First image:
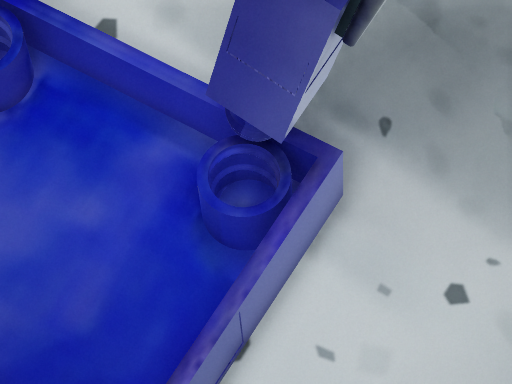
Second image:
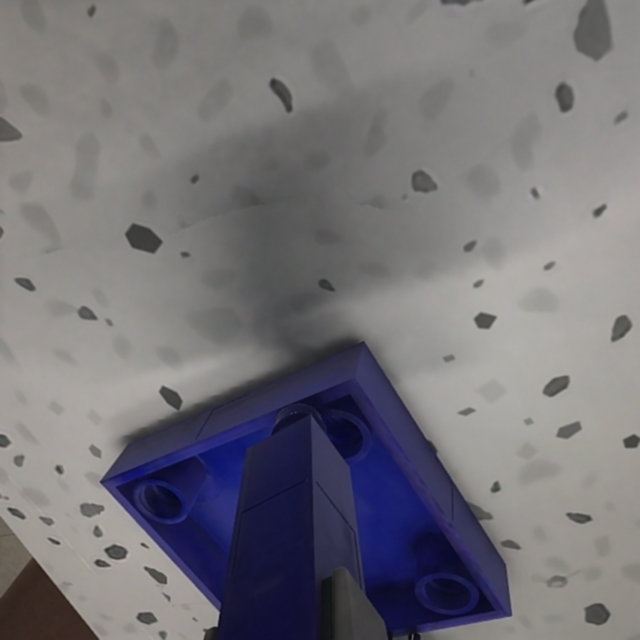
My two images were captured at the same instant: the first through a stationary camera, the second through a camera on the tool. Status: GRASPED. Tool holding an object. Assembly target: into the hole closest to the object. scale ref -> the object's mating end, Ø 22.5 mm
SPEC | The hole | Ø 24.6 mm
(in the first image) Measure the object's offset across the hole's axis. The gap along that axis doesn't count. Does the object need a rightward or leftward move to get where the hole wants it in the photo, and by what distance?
Leftward, 5.8 mm

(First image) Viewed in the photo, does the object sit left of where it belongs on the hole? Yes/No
No

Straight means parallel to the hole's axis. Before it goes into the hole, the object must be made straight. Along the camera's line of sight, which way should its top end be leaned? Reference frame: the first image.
Away from the camera

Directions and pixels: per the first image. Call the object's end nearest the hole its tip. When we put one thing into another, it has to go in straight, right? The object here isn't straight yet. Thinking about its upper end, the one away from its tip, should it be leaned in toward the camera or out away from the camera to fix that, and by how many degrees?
Out away from the camera, 10 degrees.

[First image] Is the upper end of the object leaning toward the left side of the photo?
No

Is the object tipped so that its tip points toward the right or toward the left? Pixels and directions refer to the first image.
Its tip points toward the left.

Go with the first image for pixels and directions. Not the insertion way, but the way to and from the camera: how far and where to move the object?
19.1 mm closer to the camera
